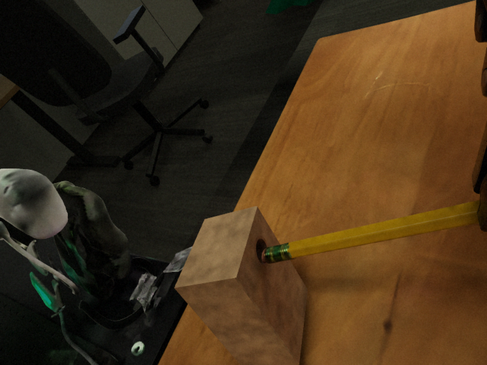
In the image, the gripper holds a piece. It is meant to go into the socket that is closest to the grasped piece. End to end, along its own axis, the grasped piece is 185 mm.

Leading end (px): (263, 256)
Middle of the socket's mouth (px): (262, 251)
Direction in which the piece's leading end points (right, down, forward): [-0.72, 0.28, 0.63]
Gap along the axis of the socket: 0.7 mm
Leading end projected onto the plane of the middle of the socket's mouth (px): (262, 256)
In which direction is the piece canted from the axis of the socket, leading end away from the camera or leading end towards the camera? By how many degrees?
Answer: Away, 13°
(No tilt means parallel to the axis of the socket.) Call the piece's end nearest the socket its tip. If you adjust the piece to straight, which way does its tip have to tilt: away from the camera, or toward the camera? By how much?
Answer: Toward the camera, 13 degrees
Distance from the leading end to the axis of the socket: 2.9 mm
